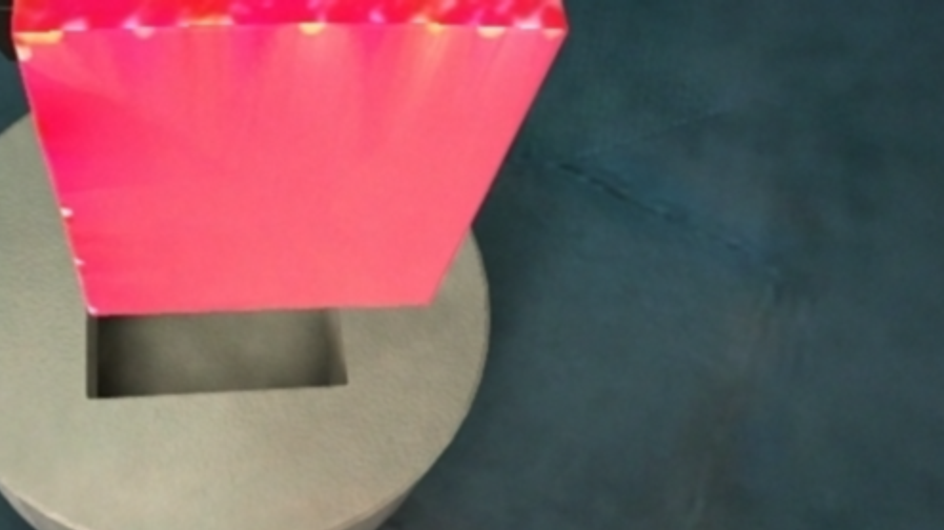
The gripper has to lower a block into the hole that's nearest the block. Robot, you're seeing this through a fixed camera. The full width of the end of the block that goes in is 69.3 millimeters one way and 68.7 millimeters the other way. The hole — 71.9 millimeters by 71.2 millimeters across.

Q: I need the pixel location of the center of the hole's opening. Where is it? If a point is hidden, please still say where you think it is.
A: (213, 277)

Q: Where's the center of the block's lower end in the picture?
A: (253, 167)

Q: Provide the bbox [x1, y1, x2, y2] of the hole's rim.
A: [85, 173, 351, 399]

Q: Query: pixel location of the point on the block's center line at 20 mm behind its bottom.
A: (260, 100)

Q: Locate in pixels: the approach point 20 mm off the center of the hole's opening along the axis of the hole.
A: (214, 236)

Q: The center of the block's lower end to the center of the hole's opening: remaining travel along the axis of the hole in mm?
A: 61 mm

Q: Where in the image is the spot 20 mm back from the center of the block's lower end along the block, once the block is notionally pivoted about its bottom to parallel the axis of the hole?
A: (259, 97)

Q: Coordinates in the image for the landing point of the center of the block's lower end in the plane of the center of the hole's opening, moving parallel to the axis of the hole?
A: (240, 312)

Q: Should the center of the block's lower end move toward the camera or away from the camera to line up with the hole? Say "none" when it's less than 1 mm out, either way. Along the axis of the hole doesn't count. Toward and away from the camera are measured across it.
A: Away

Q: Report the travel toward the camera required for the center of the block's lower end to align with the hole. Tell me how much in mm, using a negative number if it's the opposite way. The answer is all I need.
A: -11

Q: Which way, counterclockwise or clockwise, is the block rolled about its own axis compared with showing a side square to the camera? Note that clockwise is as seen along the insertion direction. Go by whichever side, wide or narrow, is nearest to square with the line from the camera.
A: Counterclockwise

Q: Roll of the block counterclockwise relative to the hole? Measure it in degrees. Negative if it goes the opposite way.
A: -0.6

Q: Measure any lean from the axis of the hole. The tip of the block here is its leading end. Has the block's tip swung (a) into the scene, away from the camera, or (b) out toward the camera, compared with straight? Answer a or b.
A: a

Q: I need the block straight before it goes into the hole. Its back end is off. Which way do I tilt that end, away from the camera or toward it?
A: Away from the camera.
